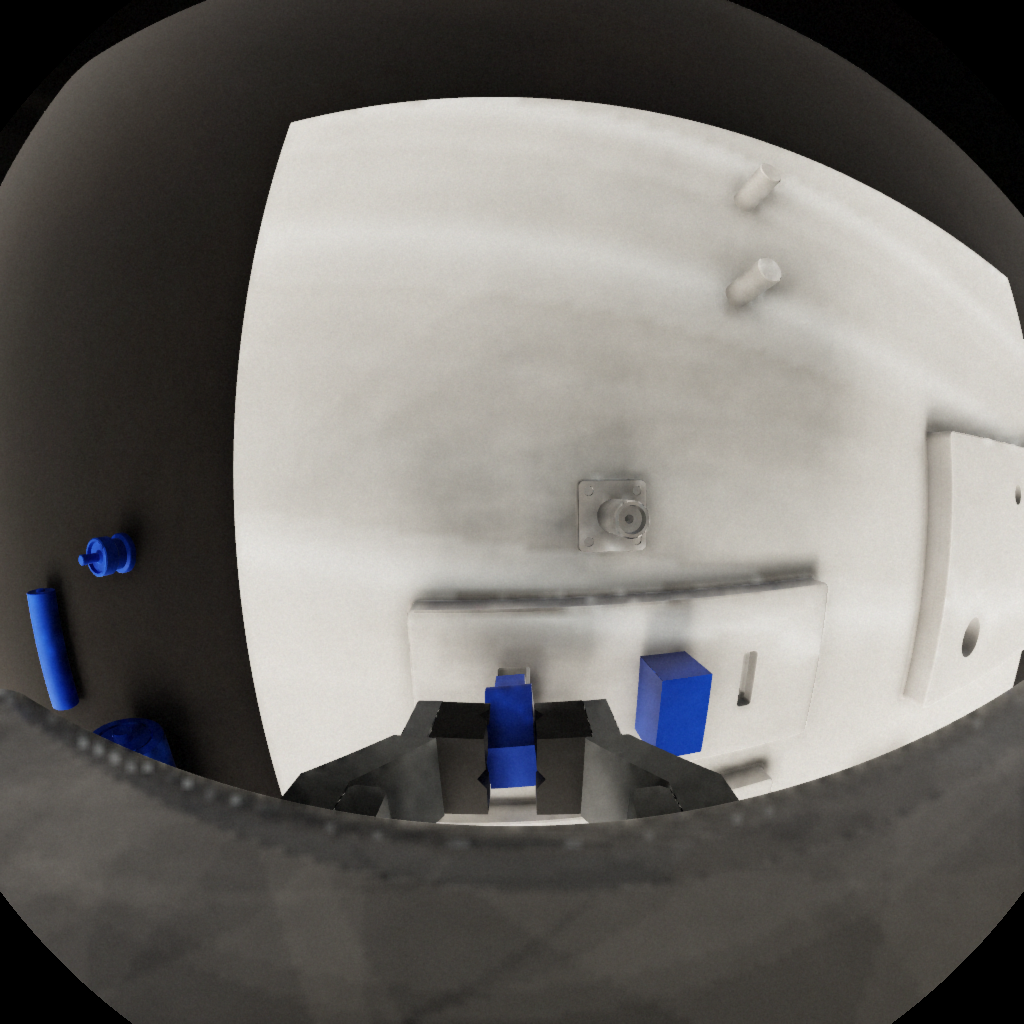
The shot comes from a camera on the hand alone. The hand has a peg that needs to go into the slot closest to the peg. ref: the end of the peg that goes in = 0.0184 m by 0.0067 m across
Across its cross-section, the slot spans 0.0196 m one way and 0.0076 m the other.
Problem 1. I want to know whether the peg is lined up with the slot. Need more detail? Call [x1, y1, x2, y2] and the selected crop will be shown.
[460, 620, 630, 790]
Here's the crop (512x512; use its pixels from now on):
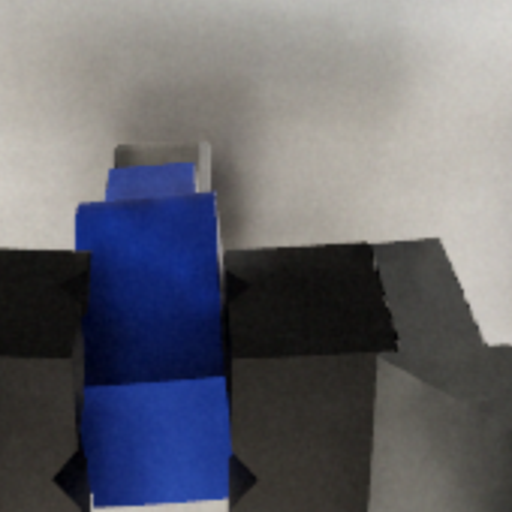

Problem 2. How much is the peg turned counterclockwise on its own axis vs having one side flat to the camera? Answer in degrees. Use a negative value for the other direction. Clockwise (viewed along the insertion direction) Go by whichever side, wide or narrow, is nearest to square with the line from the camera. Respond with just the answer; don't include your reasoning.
+8

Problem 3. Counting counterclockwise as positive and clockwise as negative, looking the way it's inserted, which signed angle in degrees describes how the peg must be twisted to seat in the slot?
-5°

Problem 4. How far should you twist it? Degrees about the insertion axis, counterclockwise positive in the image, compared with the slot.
-5

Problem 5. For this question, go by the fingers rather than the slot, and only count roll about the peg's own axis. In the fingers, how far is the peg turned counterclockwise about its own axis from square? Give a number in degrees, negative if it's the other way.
+5

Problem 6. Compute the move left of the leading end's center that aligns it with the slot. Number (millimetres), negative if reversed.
-0.1

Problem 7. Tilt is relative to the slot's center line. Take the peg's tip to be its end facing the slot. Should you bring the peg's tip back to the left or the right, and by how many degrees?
The left, 4°

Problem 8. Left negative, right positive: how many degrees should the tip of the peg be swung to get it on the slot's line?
-4°

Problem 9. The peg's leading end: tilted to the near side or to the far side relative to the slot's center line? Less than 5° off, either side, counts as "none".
none
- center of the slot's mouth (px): (164, 251)
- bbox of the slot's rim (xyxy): [113, 141, 211, 352]
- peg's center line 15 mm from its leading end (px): (160, 364)
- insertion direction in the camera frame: [-0.04, -0.04, 1.00]
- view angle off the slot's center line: 28°
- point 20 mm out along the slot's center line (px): (178, 382)
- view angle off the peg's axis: 27°
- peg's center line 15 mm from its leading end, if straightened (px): (175, 367)
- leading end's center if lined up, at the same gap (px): (165, 267)
